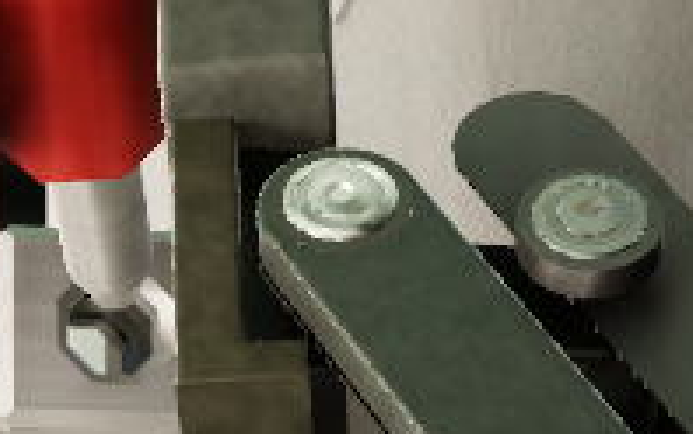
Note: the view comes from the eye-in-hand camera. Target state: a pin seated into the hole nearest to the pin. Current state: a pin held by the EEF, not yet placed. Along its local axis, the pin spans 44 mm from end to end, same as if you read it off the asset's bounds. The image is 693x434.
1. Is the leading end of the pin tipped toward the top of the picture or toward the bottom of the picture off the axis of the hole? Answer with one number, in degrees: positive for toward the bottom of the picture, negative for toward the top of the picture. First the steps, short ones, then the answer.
Leading end at (116, 290)
20 mm back along its center line: (84, 115)
If it were straight, that would be at (192, 199)
The difference has a component of 85.5 px toward the top of the picture
At about 18.74 px/mm, that's 85.5 / 18.74 = 4.6 mm
Its rear end leans asin(4.6 / 20) = 13° that way, so its leading end points toward the bottom of the picture
=> 13
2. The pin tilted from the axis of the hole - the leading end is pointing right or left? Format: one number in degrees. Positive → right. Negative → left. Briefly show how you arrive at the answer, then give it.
Leading end at (116, 290)
20 mm back along its center line: (84, 115)
If it were straight, that would be at (192, 199)
The difference has a component of 103.1 px left
At about 19.14 px/mm, that's 103.1 / 19.14 = 5.4 mm
Its rear end leans asin(5.4 / 20) = 16° that way, so its leading end points right
=> 16
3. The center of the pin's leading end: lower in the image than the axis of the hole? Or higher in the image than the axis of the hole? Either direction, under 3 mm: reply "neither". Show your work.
Leading end at (116, 290), hole at (116, 324)
Gap along the axis ≈ 2.4 mm
Pushed straight in, it lands at (108, 300)
Its miss has a component of 24.4 px toward the top of the picture
Scale that way ≈ 16.73 px/mm
Offset = 24.4 / 16.73 = 1.5 mm
=> neither
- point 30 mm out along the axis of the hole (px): (236, 187)
